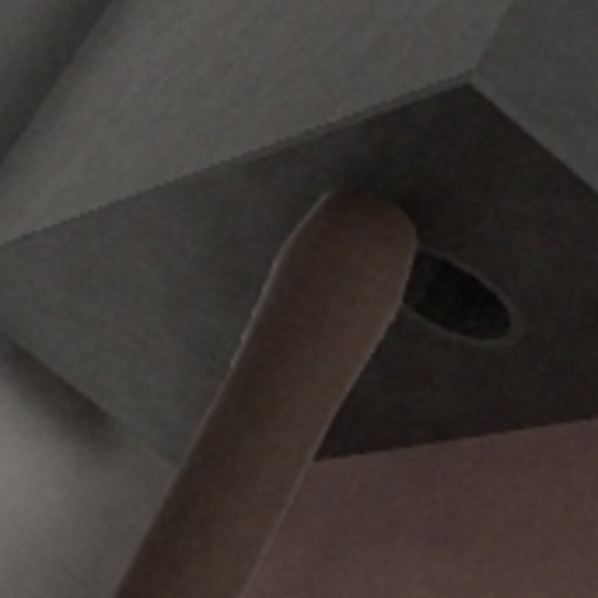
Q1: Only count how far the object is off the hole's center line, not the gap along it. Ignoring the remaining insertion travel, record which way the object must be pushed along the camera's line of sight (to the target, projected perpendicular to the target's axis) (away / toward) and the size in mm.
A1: Away, 7.2 mm
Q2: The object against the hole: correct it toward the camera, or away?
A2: away
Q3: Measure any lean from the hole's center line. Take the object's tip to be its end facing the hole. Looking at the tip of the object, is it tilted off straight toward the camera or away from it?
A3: Away
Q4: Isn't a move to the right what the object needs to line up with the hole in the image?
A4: Yes
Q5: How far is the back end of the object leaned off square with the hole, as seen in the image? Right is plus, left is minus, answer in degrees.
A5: 2°
